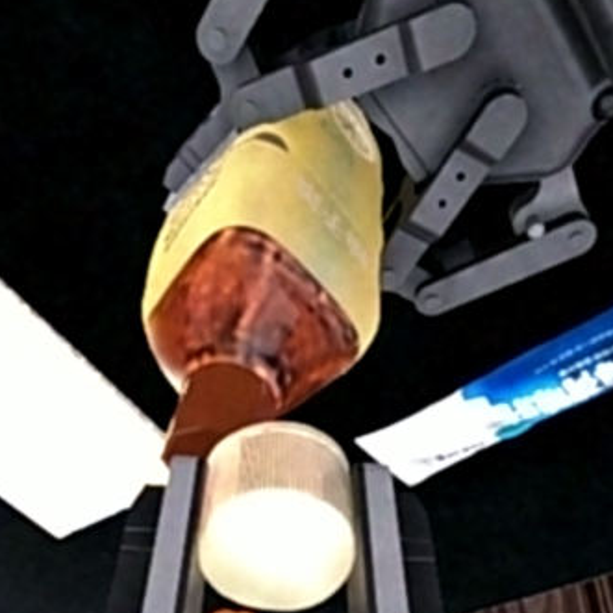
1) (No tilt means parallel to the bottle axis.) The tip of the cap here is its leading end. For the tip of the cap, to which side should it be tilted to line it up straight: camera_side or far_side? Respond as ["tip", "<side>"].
["tip", "camera_side"]
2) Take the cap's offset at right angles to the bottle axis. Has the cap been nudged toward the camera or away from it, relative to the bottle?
Toward it
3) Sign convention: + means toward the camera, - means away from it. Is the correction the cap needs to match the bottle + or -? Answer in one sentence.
The correction is -.
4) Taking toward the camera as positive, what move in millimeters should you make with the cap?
-5 mm
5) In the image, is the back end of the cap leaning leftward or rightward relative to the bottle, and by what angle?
Rightward, 3°
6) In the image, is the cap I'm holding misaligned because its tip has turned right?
No
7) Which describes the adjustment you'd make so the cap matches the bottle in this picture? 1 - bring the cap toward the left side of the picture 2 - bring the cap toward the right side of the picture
1
